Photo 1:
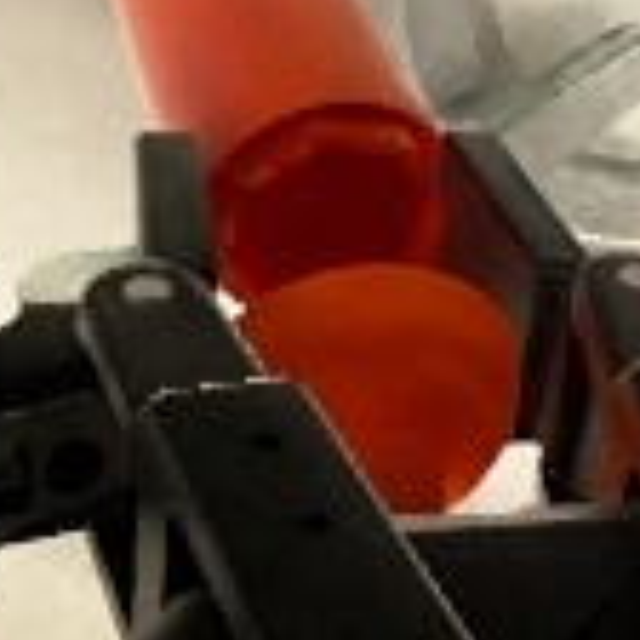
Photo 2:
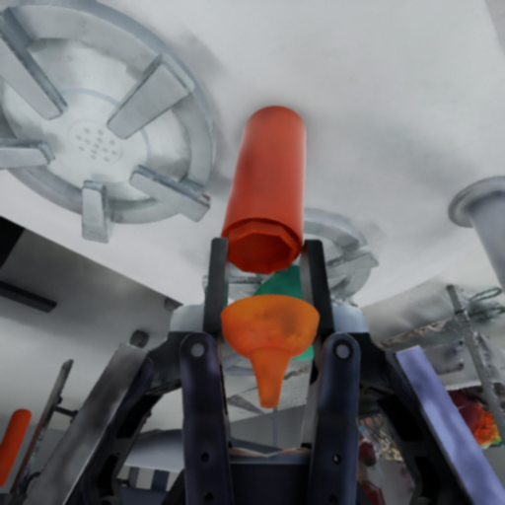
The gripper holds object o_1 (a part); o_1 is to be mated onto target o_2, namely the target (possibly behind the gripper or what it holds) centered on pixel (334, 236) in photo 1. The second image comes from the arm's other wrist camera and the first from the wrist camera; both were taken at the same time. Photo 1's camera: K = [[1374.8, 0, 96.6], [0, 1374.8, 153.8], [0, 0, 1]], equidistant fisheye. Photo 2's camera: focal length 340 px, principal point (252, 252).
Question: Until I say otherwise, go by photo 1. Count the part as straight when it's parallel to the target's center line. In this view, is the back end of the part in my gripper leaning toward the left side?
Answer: Yes

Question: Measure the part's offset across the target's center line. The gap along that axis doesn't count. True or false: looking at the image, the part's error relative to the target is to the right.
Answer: False

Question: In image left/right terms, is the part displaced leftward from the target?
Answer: Yes

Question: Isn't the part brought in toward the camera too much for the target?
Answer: Yes

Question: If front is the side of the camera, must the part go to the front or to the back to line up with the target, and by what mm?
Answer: To the back, 2.6 mm.

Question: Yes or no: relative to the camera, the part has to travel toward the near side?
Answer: No
